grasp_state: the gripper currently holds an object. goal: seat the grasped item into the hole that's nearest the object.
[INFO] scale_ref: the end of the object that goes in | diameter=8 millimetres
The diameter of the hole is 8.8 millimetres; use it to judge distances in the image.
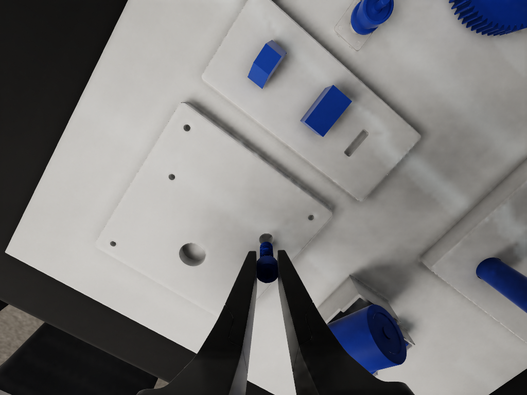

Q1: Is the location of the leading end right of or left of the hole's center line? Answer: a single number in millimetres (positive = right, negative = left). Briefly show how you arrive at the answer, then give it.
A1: Leading end at (266, 246), hole at (266, 239)
Gap along the axis ≈ 2.3 mm
Pushed straight in, it lands at (266, 245)
Its miss has a component of 0.3 px left
Scale that way ≈ 1.55 px/mm
Offset = 0.3 / 1.55 = 0.2 mm
So: -0.2
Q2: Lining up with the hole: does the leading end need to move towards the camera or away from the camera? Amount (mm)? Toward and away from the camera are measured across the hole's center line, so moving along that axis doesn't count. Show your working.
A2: Leading end at (266, 246), hole at (266, 239)
Gap along the axis ≈ 2.3 mm
Pushed straight in, it lands at (266, 245)
Its miss has a component of 5.3 px away from the camera
Scale that way ≈ 1.38 px/mm
Offset = 5.3 / 1.38 = 3.8 mm
So: Towards, 3.8 mm
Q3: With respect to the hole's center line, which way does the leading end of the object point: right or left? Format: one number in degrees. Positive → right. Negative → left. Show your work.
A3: Leading end at (266, 246)
20 mm back along its center line: (267, 264)
If it were straight, that would be at (266, 264)
The difference has a component of 0.2 px right
At about 1.77 px/mm, that's 0.2 / 1.77 = 0.1 mm
Its back end leans asin(0.1 / 20) = 0° that way
So: 0
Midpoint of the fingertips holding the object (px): (264, 255)
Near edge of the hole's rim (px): (266, 233)
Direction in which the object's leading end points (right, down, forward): [-0.01, -0.32, 0.95]
